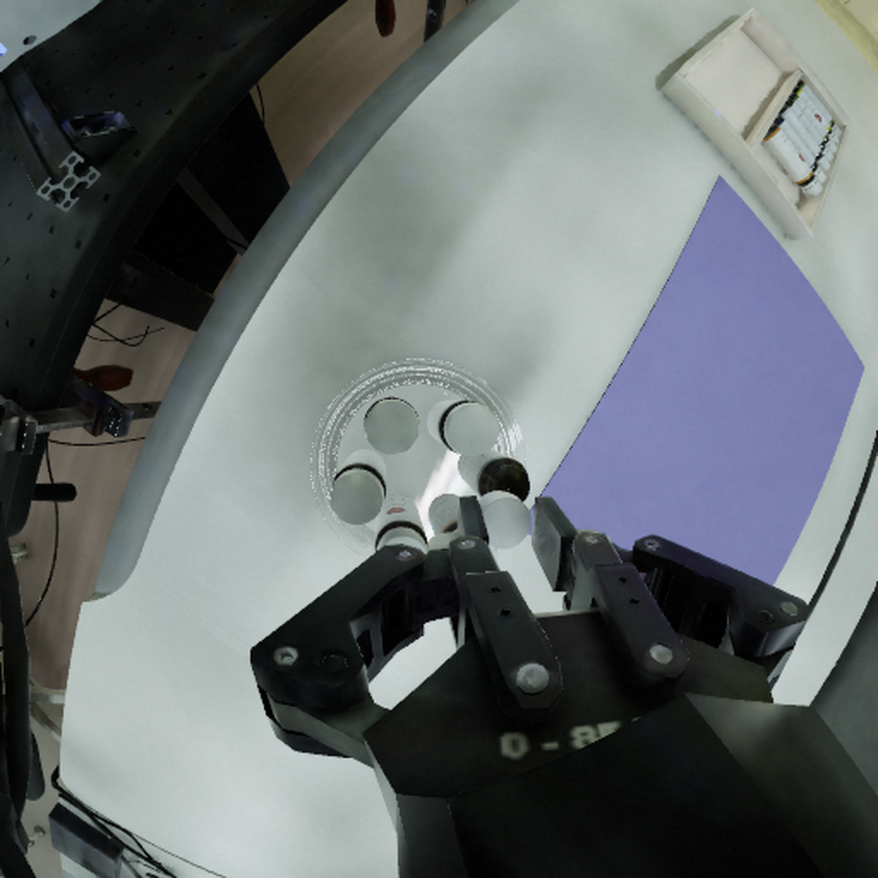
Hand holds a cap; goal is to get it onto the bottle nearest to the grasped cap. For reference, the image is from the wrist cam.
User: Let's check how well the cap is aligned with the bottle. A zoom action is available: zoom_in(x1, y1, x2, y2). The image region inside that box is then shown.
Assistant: zoom_in(410, 400, 590, 580)
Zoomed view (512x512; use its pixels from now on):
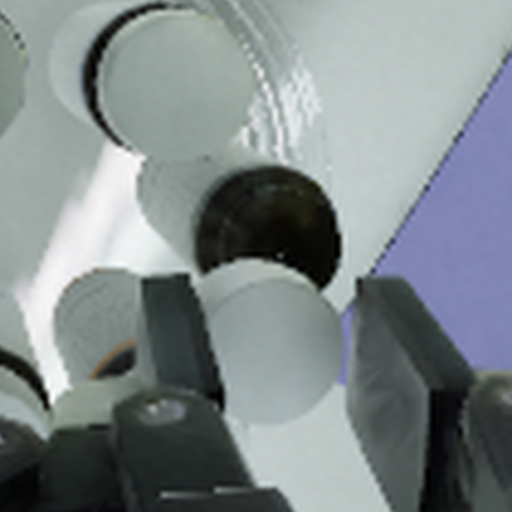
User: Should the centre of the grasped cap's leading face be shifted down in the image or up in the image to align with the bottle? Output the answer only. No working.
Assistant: up
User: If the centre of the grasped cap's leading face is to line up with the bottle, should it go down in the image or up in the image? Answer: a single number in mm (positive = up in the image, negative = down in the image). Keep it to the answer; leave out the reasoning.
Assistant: 9.6
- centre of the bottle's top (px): (285, 251)
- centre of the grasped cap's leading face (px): (246, 328)
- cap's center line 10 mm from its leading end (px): (264, 347)
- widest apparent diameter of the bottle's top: 121 px
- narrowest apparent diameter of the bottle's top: 111 px
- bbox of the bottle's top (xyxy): [227, 192, 342, 309]
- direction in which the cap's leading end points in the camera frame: [-0.12, -0.09, 0.99]
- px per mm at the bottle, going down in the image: 6.5
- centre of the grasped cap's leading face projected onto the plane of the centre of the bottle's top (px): (233, 315)
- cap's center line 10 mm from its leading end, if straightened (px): (264, 347)
